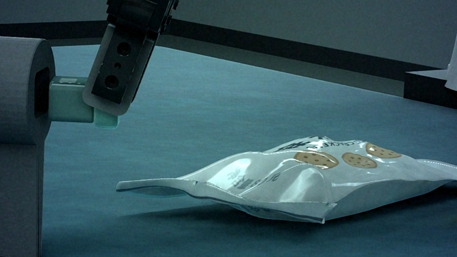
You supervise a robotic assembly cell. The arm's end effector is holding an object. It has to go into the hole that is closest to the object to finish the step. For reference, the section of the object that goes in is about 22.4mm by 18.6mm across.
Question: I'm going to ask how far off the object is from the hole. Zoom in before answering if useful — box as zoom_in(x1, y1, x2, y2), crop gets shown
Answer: zoom_in(0, 40, 120, 160)
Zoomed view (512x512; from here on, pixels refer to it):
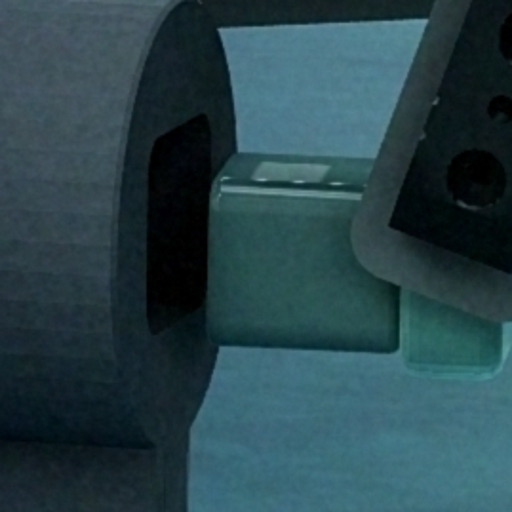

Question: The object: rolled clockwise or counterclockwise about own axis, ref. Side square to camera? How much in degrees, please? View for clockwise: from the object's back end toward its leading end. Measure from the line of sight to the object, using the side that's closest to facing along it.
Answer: Counterclockwise, 11 degrees

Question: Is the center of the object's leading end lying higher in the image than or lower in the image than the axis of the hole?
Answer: Lower

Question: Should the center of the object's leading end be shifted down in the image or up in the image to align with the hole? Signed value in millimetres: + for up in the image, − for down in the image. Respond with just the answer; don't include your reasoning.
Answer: 2.4

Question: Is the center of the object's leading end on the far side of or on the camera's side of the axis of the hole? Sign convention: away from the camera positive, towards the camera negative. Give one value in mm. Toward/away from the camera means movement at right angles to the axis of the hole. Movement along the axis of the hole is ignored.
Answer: 0.8

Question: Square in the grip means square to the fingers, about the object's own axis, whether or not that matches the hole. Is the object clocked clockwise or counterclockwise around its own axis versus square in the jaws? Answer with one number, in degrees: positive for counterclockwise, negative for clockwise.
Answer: 2

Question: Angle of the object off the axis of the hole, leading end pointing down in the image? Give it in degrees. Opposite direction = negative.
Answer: 1

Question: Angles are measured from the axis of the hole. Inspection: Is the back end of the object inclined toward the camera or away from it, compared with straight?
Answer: The back end is inclined 8° away from the camera.

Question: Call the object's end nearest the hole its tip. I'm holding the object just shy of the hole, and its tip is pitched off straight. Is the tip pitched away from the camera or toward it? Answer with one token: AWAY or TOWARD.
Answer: TOWARD
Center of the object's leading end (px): [218, 247]
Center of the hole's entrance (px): [179, 223]
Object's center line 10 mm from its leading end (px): [310, 252]
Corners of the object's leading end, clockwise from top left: [232, 146], [228, 312], [204, 351], [208, 181]
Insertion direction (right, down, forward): [-0.99, -0.06, 0.15]
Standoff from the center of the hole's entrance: 4.4 mm
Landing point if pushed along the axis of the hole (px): [179, 245]
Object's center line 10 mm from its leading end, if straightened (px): [307, 253]
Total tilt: 8 degrees
